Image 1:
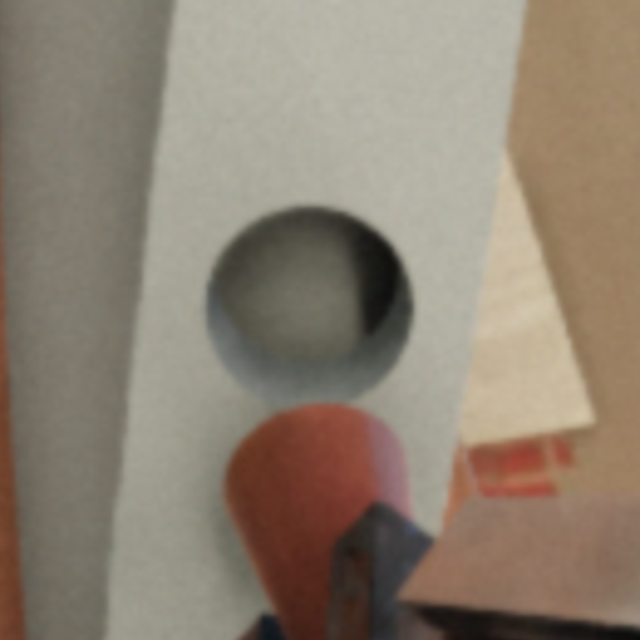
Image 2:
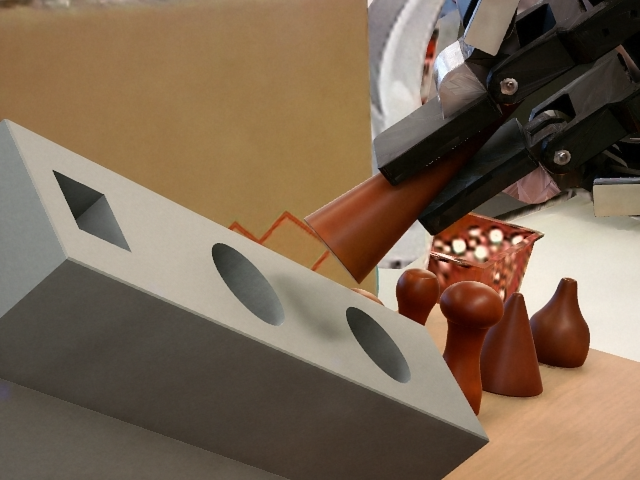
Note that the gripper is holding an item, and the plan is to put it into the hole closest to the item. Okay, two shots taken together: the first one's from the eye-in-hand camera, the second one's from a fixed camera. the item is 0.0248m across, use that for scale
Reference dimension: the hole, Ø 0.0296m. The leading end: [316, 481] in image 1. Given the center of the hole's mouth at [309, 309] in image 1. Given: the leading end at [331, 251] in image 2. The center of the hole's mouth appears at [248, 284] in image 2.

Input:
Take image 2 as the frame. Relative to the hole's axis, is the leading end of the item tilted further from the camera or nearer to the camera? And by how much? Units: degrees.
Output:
Nearer, 18°
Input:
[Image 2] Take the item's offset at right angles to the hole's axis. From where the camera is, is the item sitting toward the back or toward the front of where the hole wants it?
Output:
back
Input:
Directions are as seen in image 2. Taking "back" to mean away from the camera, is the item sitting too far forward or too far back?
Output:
too far back
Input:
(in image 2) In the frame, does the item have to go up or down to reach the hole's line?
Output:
It has to go up in the frame.
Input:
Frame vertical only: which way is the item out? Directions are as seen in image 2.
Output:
Toward the bottom
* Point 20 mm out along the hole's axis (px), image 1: [311, 343]
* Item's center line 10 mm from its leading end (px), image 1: [329, 527]
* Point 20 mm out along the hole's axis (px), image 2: [299, 240]
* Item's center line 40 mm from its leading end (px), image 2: [437, 162]
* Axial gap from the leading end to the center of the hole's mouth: 19.5 mm
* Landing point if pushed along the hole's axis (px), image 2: [281, 293]
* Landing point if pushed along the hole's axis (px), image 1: [314, 437]
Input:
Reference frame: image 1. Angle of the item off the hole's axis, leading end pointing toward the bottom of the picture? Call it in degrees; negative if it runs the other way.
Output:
-16
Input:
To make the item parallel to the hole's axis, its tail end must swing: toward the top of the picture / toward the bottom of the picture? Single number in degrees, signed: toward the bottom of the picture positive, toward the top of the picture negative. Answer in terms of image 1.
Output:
-16
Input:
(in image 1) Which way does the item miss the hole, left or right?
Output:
right
